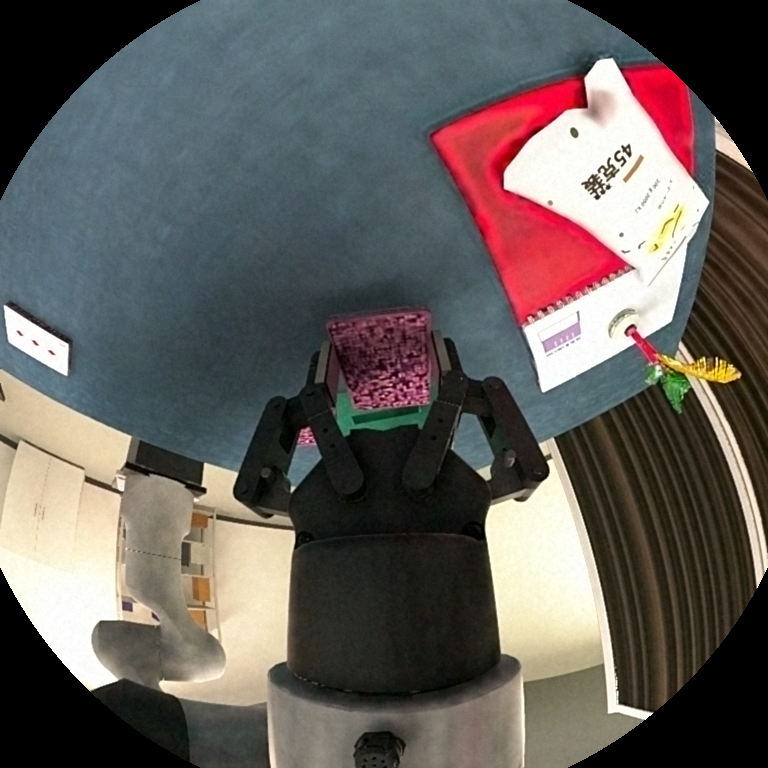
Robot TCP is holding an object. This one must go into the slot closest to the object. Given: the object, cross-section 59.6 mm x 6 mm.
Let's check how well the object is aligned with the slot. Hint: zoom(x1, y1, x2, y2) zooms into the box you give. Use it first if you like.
zoom(290, 300, 470, 480)
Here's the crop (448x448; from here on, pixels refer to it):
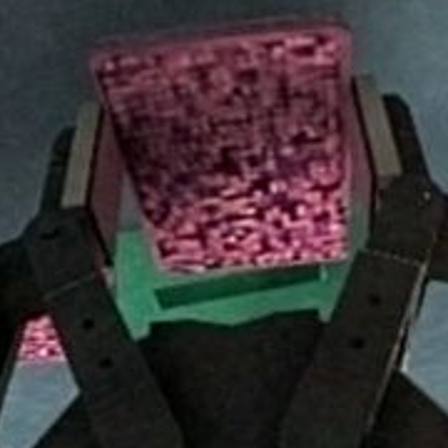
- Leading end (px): (253, 260)
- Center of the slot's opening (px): (238, 284)
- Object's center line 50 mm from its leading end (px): (236, 152)
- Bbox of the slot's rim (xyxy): [152, 257, 326, 311]
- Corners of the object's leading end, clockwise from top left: (162, 260), (344, 243), (346, 259), (161, 276)
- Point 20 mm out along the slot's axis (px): (232, 256)
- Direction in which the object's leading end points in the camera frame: [0.11, 0.62, 0.78]
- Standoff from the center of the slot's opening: 0.0319 m
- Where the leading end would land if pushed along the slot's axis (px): (261, 306)
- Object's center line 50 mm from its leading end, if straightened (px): (235, 161)
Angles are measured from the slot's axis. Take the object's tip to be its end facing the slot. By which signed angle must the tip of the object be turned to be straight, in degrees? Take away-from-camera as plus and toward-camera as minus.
+4°
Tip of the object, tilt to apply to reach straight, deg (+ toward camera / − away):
-4°
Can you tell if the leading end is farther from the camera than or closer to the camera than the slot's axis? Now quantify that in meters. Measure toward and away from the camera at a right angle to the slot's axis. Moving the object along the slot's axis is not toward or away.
Closer, 0.0103 m
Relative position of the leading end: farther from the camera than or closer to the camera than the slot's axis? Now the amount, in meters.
Closer, 0.0103 m
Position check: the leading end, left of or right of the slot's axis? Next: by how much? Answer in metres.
Right, 0.0065 m
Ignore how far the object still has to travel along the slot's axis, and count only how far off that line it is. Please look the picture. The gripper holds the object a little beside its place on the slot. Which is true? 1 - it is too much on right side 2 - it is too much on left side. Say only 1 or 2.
1
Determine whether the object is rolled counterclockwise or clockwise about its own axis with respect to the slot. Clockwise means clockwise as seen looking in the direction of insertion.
Clockwise
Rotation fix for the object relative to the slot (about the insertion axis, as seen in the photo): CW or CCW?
CCW
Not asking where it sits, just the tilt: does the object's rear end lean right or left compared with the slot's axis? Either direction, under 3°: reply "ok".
ok
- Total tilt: 4°
